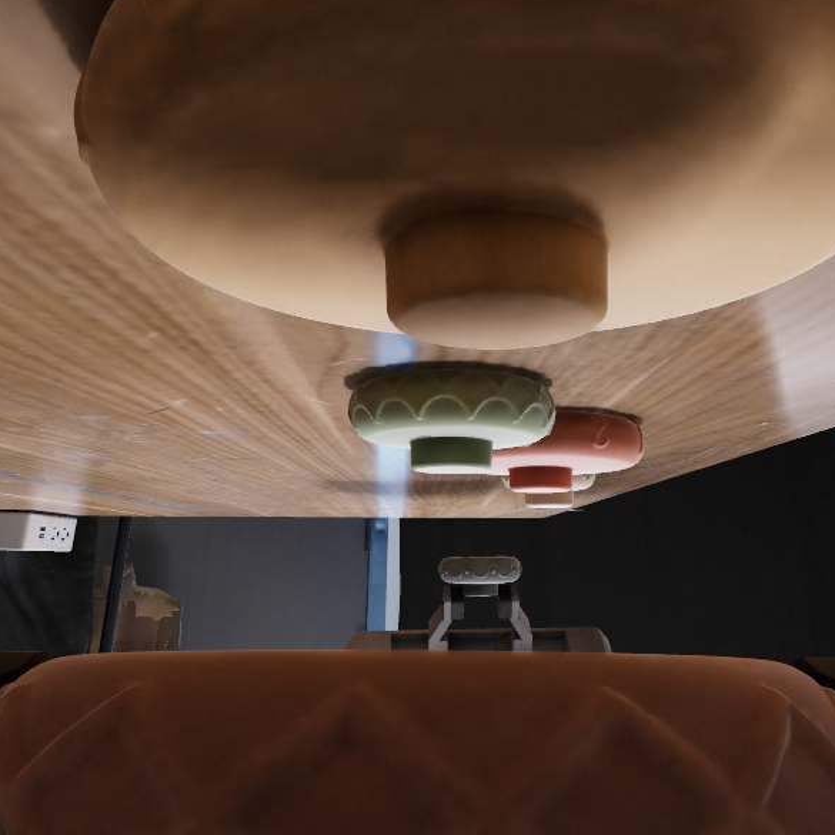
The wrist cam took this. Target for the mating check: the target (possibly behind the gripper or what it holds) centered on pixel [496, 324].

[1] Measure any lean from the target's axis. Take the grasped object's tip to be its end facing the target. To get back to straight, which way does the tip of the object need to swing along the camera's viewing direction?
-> Toward the camera
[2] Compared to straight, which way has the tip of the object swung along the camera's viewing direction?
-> Away from the camera
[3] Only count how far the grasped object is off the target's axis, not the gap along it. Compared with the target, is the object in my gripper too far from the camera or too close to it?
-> It's too close to the camera.
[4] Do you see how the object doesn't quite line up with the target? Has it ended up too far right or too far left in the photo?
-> It's ended up too far left.
